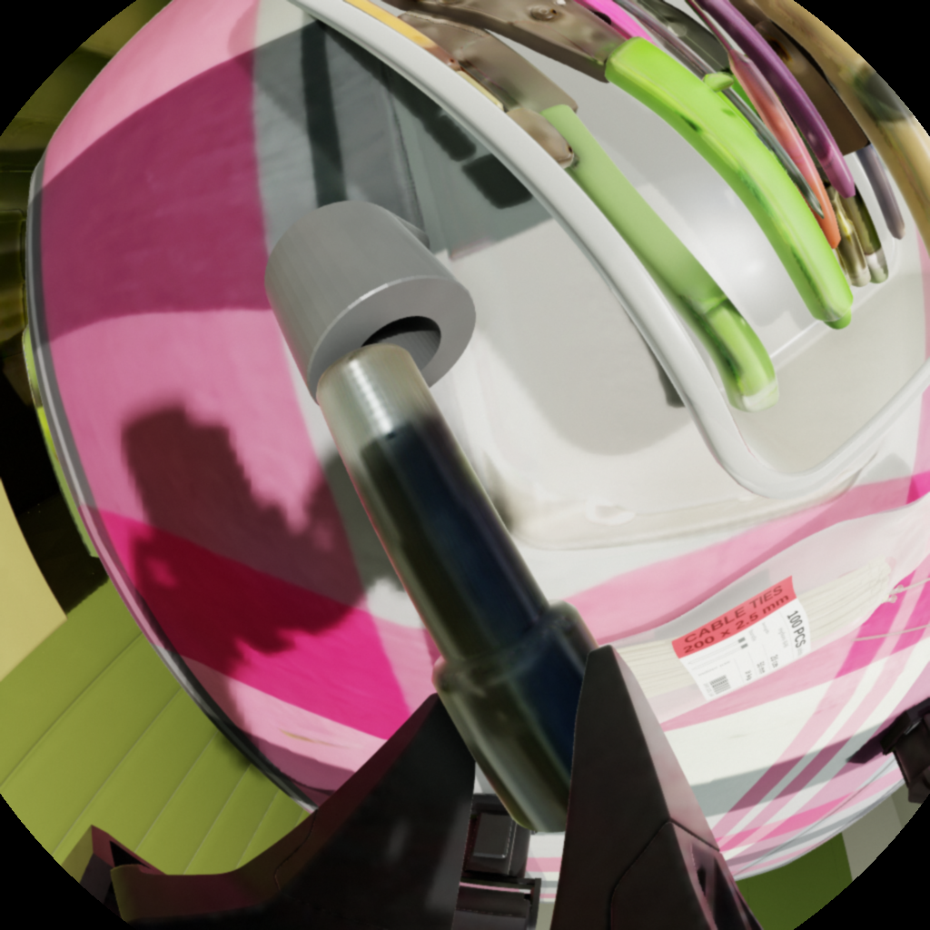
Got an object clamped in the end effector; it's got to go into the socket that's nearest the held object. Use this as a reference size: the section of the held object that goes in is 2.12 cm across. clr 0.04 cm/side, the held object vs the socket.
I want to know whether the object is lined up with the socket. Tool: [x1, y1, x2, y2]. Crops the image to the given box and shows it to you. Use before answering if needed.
[140, 290, 600, 750]
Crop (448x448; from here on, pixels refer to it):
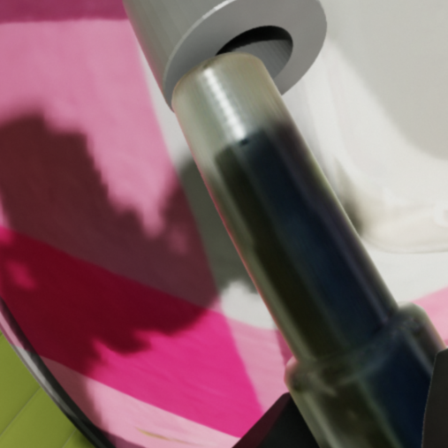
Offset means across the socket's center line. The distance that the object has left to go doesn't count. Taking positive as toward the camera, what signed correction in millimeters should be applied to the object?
-5.5 mm
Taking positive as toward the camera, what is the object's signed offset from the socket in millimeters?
+5.5 mm
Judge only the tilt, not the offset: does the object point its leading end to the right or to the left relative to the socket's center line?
Right
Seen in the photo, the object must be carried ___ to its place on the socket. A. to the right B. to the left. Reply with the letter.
A
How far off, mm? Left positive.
8.5 mm
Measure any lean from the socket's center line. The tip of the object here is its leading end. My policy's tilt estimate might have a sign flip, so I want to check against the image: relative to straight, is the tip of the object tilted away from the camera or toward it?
The tip is tilted toward the camera.
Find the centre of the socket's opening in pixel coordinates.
(251, 64)
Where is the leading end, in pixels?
(215, 81)
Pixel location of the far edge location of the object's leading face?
(229, 98)
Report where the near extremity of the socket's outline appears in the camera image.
(236, 36)
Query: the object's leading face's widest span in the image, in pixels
100 px
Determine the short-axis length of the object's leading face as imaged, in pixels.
47 px
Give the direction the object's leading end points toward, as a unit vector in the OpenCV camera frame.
[-0.47, -0.87, 0.17]
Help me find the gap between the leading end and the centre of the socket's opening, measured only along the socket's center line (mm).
2.9 mm
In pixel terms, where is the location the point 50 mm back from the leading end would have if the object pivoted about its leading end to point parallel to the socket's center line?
(350, 296)
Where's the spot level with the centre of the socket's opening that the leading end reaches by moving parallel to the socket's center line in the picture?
(210, 72)
